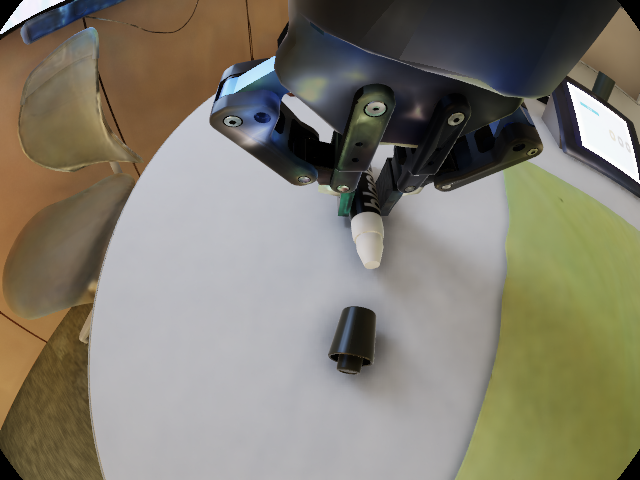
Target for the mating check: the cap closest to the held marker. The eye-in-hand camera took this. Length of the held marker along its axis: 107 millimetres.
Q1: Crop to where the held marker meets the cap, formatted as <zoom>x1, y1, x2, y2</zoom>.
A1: <zoom>250, 190, 450, 390</zoom>
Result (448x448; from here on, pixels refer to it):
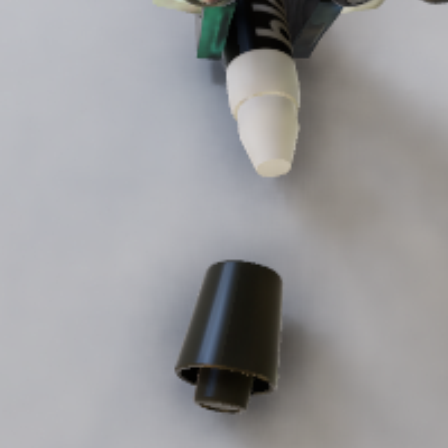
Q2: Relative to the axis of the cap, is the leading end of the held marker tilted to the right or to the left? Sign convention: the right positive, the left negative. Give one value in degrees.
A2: 12.8
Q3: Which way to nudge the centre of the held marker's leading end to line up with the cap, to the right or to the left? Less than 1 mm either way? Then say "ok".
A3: Left
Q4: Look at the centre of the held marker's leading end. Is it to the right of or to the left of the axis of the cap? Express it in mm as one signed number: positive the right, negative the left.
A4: 2.7
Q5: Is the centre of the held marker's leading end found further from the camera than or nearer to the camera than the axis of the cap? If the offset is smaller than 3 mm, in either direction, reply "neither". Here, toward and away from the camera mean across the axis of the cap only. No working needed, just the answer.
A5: neither
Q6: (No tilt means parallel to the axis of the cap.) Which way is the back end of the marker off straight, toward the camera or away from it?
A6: Toward the camera, by 4.4°.
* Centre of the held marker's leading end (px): (273, 168)
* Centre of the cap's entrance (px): (244, 277)
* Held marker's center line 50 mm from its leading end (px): (252, 13)
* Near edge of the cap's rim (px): (246, 262)
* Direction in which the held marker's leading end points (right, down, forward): [0.00, 0.81, -0.58]
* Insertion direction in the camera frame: [-0.23, 0.76, -0.61]
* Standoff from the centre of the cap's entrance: 28.0 mm
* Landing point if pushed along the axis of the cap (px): (257, 278)
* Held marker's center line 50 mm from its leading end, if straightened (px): (290, 24)
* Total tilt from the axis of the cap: 13.5°
